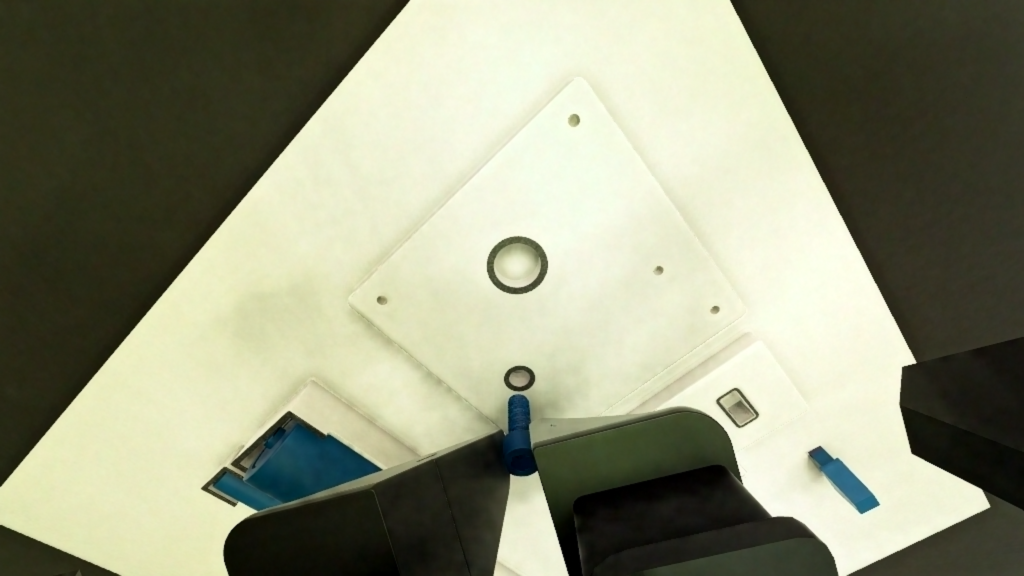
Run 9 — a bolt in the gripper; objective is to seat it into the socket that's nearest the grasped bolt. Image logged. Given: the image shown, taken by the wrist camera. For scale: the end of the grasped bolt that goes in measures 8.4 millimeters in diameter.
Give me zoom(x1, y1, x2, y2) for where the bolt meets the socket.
zoom(460, 360, 600, 500)
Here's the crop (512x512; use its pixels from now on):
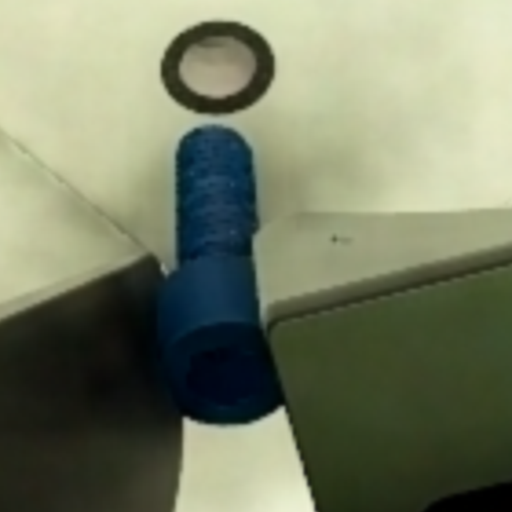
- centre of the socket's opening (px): (218, 68)
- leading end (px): (213, 154)
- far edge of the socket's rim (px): (221, 100)
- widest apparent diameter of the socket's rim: 78 px
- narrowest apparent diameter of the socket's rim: 64 px
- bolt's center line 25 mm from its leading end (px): (228, 341)
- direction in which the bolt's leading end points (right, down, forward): [-0.03, -0.38, 0.92]
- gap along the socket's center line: 9.7 mm
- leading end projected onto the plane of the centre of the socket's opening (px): (208, 97)
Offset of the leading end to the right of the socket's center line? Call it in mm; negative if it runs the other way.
-1.4
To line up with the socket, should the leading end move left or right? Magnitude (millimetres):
right, 1.4 mm
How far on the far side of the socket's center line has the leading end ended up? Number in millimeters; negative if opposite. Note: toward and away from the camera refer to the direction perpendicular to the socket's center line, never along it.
3.8
